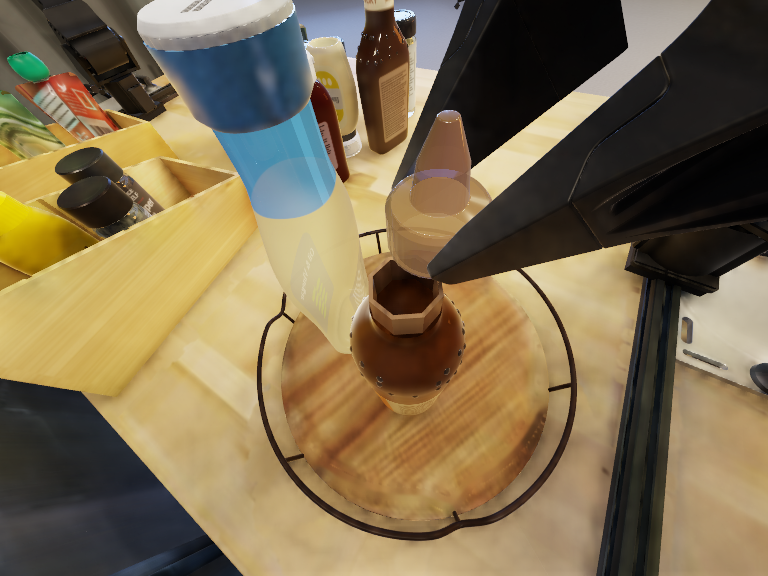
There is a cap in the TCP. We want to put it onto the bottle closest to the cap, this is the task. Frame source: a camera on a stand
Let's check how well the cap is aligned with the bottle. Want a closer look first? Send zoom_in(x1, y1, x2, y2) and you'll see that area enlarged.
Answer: zoom_in(290, 40, 640, 390)
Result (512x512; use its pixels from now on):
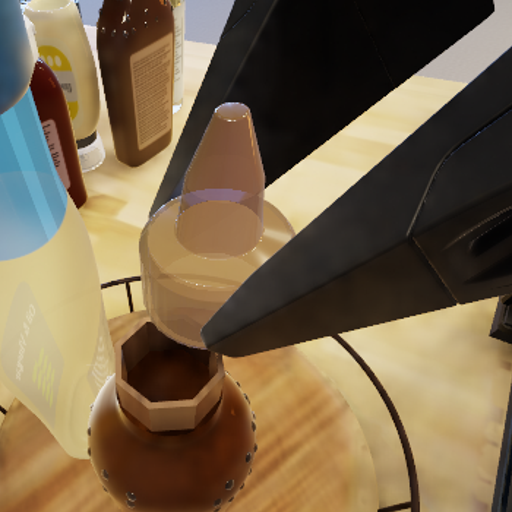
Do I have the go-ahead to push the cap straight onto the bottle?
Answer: No. Shift the cap 8.5 mm left and 15.0 mm towards the camera. Then slide it straight on.
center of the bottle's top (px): (168, 358)
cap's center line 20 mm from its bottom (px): (219, 221)
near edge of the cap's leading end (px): (209, 351)
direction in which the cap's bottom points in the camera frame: [0.08, 0.51, 0.85]
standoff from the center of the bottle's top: 3.9 mm
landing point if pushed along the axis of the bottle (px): (209, 305)
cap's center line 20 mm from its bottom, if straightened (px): (218, 221)
